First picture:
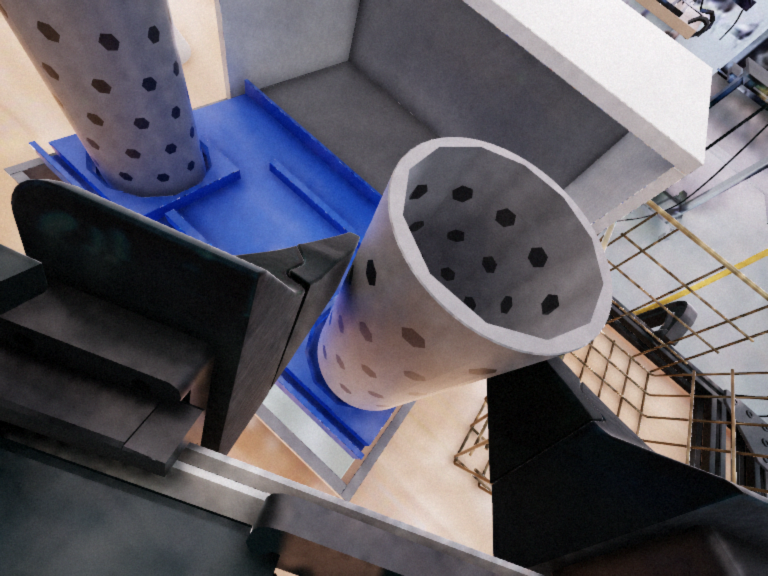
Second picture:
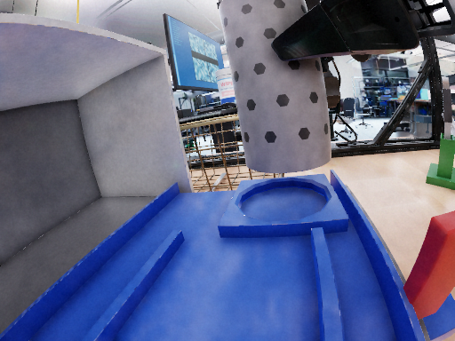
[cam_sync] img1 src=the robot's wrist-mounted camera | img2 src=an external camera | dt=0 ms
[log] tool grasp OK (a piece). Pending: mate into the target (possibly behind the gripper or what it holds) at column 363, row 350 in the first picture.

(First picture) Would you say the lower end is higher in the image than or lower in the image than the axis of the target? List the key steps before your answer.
Lower end at (373, 351), target at (363, 350)
Gap along the axis ≈ 24.3 mm
Pushed straight in, it lands at (361, 362)
Its miss has a component of 11.8 px toward the bottom of the picture
Scale that way ≈ 1.66 px/mm
Offset = 11.8 / 1.66 = 7.1 mm
Final answer: lower

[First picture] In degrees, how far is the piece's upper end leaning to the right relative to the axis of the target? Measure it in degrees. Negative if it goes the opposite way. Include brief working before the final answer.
Lower end at (373, 351)
50 mm back along its center line: (410, 318)
If it were straight, that would be at (410, 317)
The difference has a component of 0.3 px to the right
At about 2.42 px/mm, that's 0.3 / 2.42 = 0.1 mm
Its upper end leans asin(0.1 / 50) = 0° that way
Final answer: 0
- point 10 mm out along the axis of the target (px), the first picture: (367, 346)
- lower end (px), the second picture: (288, 158)
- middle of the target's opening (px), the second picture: (282, 195)
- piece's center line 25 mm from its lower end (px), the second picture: (284, 121)
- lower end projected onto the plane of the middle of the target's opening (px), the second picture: (291, 191)
